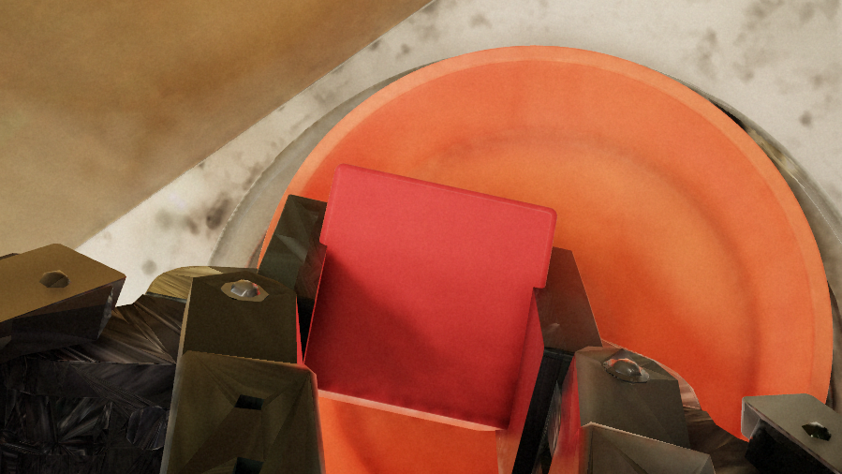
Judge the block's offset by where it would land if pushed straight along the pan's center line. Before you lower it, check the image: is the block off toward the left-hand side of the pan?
Yes
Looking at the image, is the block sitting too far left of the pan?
Yes
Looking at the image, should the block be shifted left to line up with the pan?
No
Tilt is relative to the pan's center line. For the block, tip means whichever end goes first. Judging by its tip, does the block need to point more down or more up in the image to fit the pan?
down
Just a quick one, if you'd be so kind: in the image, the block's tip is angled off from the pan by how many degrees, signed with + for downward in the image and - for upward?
-4°
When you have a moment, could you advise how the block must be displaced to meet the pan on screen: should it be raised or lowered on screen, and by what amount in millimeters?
Raised, 1.0 mm
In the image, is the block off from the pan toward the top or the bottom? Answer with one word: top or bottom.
bottom
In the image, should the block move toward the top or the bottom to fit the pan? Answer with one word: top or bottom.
top
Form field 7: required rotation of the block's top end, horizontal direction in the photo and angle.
Left, 13°
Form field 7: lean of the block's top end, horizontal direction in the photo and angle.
Right, 13°
